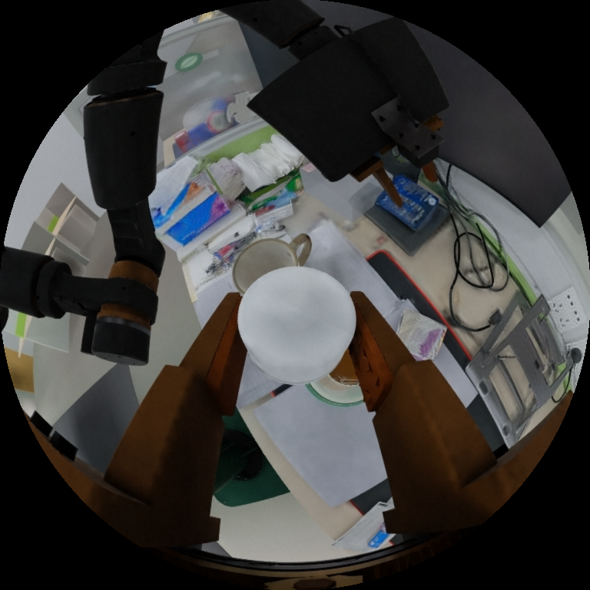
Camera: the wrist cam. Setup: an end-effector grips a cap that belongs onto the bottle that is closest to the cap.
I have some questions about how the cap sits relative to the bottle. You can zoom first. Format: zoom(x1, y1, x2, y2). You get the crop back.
zoom(190, 240, 420, 470)
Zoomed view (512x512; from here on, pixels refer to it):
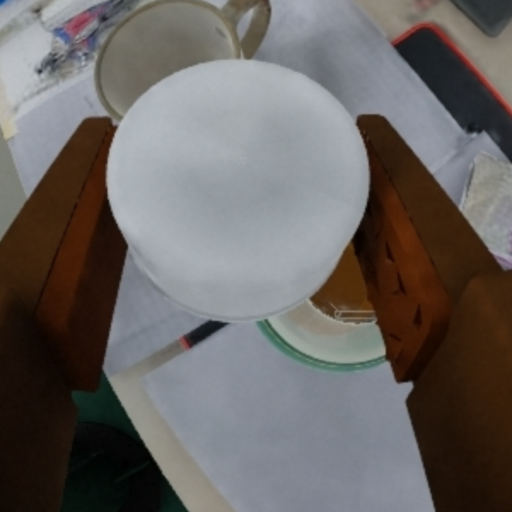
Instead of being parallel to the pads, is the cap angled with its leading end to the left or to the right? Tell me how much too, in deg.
0°
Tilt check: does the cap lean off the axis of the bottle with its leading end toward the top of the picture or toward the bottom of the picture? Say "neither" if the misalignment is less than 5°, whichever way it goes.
down
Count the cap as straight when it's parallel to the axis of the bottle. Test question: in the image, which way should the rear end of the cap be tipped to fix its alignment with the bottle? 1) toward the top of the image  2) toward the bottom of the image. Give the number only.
2
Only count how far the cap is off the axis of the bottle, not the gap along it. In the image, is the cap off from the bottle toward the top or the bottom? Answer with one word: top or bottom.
top
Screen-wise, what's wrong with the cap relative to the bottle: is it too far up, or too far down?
It's too far up on the screen.
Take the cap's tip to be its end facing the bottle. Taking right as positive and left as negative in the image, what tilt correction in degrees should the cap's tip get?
10°
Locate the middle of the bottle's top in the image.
(363, 259)
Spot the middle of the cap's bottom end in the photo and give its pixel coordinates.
(236, 213)
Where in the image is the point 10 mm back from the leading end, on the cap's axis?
(237, 181)
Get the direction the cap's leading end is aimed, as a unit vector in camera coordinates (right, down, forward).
[-0.01, 0.56, 0.83]
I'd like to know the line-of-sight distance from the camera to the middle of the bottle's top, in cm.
9.0 cm
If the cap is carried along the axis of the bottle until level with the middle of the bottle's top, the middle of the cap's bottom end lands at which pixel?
(260, 238)
